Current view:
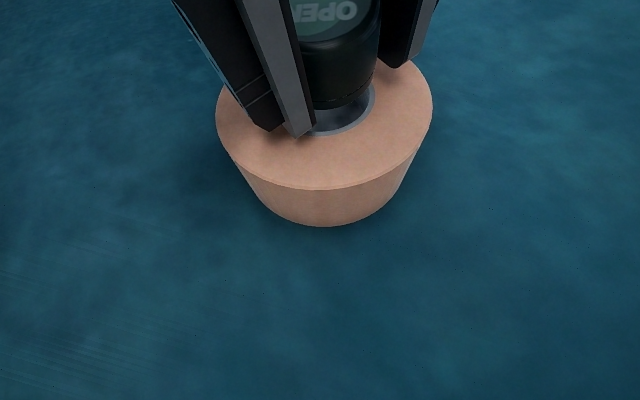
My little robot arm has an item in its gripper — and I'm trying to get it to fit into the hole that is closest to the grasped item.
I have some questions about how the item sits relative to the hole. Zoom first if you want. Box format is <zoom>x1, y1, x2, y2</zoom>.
<zoom>230, 0, 420, 190</zoom>
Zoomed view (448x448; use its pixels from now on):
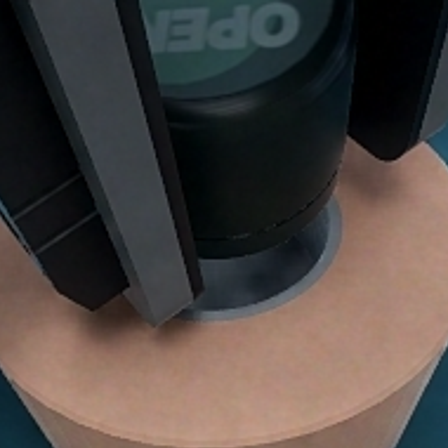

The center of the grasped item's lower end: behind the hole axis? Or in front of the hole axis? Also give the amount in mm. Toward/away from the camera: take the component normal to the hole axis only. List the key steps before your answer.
Leading end at (225, 166), hole at (214, 223)
Gap along the axis ≈ 6.0 mm
Pushed straight in, it lands at (226, 206)
Its miss has a component of 15.6 px away from the viewer
Scale that way ≈ 4.98 px/mm
Offset = 15.6 / 4.98 = 3.1 mm
Final answer: 3.1 mm behind

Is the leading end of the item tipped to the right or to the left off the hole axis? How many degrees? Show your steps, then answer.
Leading end at (225, 166)
10 mm back along its center line: (217, 93)
If it were straight, that would be at (221, 85)
The difference has a component of 5.1 px to the left
At about 8.79 px/mm, that's 5.1 / 8.79 = 0.6 mm
Its top leans asin(0.6 / 10) = 3° that way, so its leading end points to the right
Final answer: 3 degrees right

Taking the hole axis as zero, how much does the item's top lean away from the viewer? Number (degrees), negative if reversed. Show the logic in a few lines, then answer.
If it were straight, the item would be seen about 55° from end-on
It's seen about 47° from end-on
Its top leans 55 - 47 = 8° toward the viewer, so its leading end points away from the viewer
Final answer: -8

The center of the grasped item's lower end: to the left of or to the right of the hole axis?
right

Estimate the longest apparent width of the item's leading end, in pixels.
228

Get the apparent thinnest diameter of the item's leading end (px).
175

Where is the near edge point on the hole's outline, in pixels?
(218, 310)

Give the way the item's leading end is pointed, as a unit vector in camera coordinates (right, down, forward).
[0.11, 0.31, 0.95]

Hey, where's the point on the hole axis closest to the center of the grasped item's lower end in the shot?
(212, 183)

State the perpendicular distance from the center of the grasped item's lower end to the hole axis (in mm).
3.6
